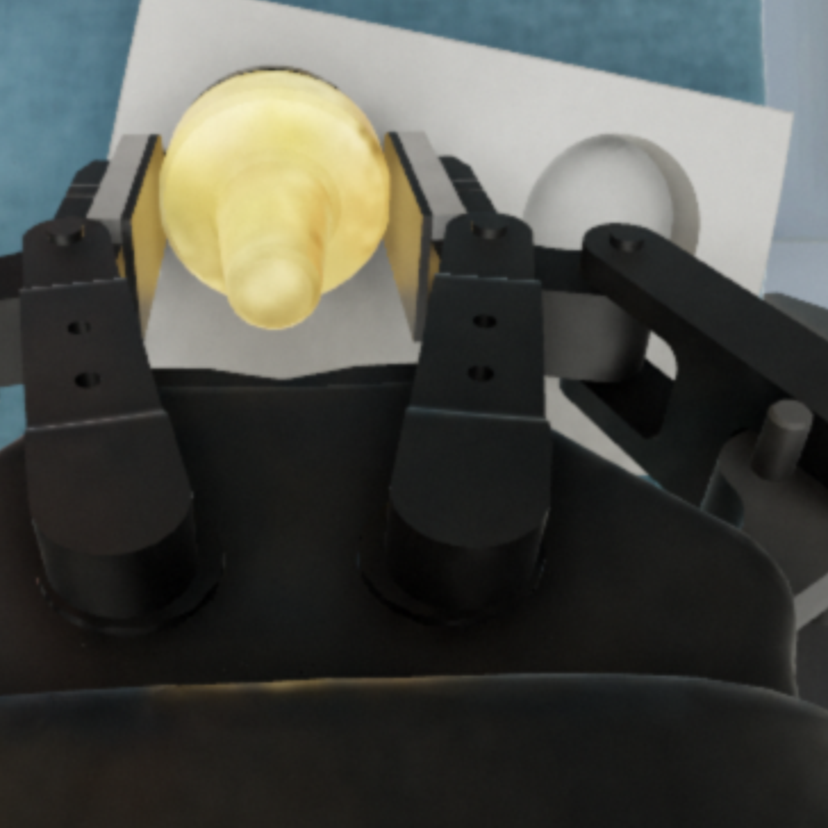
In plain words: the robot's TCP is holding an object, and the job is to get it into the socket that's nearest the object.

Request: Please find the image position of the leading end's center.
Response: (274,175)
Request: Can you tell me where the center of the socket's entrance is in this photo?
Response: (272,171)
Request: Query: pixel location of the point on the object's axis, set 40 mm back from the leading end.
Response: (275,266)
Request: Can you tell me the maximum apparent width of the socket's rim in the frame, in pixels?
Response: 211 px
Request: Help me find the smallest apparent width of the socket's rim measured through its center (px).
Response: 208 px
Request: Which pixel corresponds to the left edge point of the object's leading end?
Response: (164,175)
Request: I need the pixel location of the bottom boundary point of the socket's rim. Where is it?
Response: (273,275)
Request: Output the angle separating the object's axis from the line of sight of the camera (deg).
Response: 20°
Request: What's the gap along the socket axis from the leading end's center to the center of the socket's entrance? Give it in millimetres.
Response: Hard to tell when looking along the axis: probably 0 to 17 mm. A look from the side would settle it.
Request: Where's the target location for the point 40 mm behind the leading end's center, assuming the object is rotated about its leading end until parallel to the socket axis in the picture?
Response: (270,196)
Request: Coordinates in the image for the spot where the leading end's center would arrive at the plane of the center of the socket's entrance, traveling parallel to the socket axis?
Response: (274,171)
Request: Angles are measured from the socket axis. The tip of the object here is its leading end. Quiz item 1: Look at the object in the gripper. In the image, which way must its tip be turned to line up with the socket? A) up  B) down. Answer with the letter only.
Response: B
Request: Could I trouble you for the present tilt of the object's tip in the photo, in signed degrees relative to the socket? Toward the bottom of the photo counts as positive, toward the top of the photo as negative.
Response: -15°
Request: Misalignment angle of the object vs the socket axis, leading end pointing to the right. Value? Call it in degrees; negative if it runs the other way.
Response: -1
